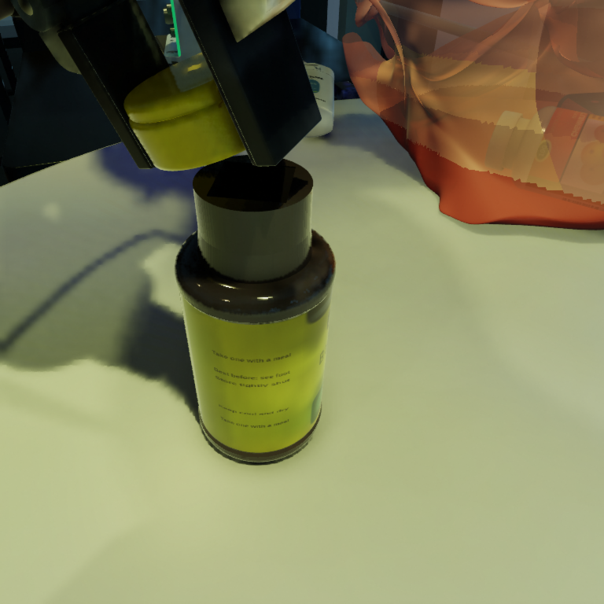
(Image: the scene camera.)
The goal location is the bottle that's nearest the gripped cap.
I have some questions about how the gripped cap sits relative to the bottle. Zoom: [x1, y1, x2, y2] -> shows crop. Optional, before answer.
[40, 0, 360, 320]
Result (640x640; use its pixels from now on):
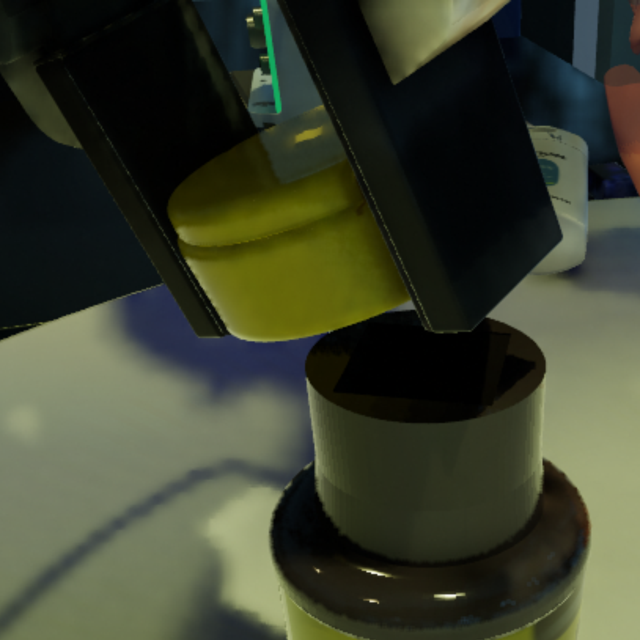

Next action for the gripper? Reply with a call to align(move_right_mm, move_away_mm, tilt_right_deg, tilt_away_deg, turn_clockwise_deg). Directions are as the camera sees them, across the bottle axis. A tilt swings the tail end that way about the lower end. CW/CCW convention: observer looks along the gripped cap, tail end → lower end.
align(7.3, -4.1, 19, -3, 0)

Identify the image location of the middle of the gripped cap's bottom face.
[366, 262]

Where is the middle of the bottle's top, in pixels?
[426, 360]

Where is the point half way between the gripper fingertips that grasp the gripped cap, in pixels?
[370, 302]

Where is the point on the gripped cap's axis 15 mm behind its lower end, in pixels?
[316, 145]

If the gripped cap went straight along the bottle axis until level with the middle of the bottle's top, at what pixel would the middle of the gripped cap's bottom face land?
[373, 348]
